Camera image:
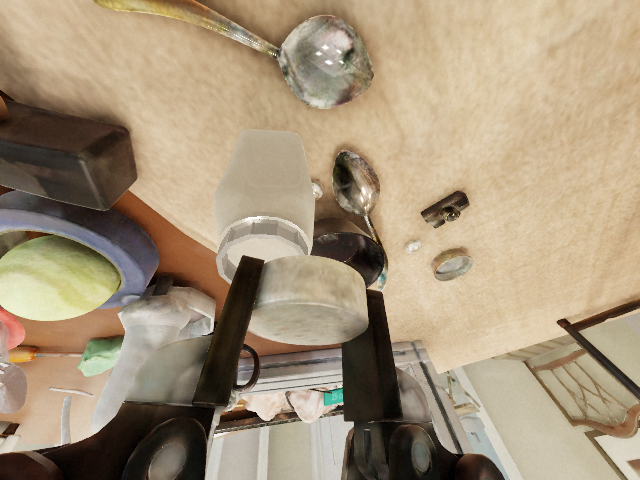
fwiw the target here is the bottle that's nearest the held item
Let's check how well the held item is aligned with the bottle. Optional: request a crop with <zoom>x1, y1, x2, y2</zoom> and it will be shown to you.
<zoom>110, 140, 430, 460</zoom>
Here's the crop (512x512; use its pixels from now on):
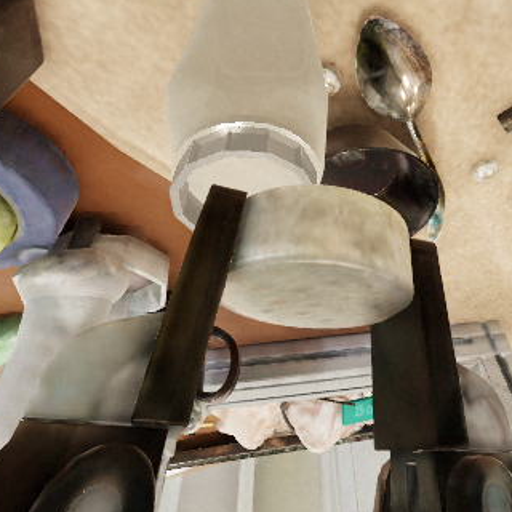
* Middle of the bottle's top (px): [246, 205]
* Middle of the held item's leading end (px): [317, 232]
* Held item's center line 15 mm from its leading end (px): [312, 298]
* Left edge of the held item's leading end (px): [227, 223]
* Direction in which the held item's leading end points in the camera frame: [0.04, -0.77, 0.63]
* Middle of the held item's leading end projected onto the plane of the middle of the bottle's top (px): [314, 201]
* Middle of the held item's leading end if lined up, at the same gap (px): [243, 237]
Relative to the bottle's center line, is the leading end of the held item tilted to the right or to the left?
Right
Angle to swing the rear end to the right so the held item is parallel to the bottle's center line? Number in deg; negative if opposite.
8
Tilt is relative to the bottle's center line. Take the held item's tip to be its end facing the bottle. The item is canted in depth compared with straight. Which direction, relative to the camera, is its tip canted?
Toward the camera
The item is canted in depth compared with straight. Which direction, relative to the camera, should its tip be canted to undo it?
Away from the camera
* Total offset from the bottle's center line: 16.7 mm
